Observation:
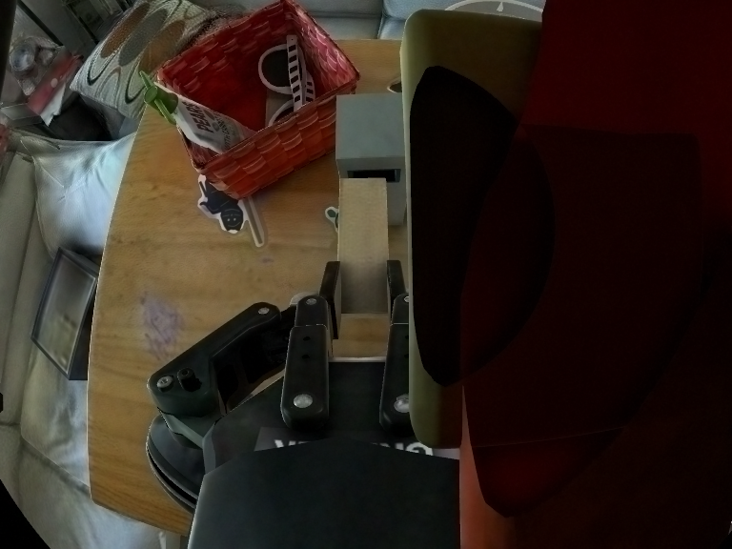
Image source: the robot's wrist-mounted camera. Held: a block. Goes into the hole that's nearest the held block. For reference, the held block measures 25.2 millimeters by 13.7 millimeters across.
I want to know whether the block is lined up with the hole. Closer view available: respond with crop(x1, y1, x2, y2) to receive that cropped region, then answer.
crop(230, 110, 480, 360)
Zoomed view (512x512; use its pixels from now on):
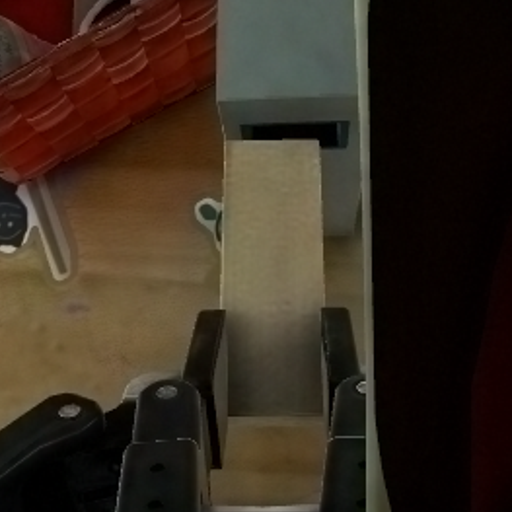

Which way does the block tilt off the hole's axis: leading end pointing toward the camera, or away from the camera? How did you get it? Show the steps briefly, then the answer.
If it were straight, the block would be seen about 63° from end-on
It's seen about 58° from end-on
Its tail end leans 63 - 58 = 5° toward the camera, so its leading end points away from the camera
Answer: Away

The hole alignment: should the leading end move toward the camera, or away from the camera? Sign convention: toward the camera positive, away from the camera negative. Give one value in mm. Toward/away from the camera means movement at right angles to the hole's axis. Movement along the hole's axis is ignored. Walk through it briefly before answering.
Leading end at (272, 152), hole at (295, 136)
Gap along the axis ≈ 10.6 mm
Pushed straight in, it lands at (271, 119)
Its miss has a component of 18.3 px toward the camera
Scale that way ≈ 1.69 px/mm
Offset = 18.3 / 1.69 = 10.8 mm
Answer: -10.8

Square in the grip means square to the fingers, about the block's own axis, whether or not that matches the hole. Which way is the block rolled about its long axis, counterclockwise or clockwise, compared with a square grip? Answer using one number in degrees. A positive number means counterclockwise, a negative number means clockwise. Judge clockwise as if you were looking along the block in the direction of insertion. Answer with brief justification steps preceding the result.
Across its leading end, its midline runs from (226, 153) to (318, 152)
Square in the fingers, that would run from (226, 153) to (318, 151)
So it's rolled about 1° clockwise
Answer: -1

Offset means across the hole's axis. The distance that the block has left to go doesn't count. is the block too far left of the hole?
yes

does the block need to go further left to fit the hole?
no

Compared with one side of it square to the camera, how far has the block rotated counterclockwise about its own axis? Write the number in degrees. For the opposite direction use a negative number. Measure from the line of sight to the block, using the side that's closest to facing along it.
1
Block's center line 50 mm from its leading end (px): (272, 325)
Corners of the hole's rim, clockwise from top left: (249, 126), (340, 123), (338, 146), (252, 149)
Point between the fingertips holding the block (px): (272, 344)
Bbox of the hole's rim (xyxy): [249, 123, 340, 149]
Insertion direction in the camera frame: [-0.03, -0.97, 0.23]
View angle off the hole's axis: 61°
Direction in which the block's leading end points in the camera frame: [-0.01, -0.95, 0.30]
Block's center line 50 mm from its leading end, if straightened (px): (276, 329)
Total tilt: 4°
